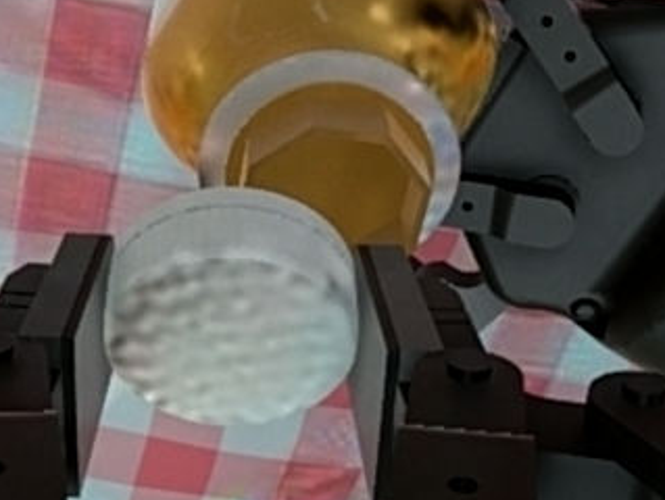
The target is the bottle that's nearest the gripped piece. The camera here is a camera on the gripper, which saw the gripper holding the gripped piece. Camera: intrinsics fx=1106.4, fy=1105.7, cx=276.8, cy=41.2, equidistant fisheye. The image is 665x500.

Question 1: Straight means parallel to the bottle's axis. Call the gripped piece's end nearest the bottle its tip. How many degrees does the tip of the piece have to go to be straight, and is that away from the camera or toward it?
5°, away from the camera
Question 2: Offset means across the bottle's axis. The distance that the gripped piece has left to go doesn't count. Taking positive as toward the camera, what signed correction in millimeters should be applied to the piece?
+4.9 mm
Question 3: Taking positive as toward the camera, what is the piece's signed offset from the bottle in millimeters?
-4.9 mm
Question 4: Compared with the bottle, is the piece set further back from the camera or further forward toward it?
Further back
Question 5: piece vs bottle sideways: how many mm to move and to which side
15.3 mm, right
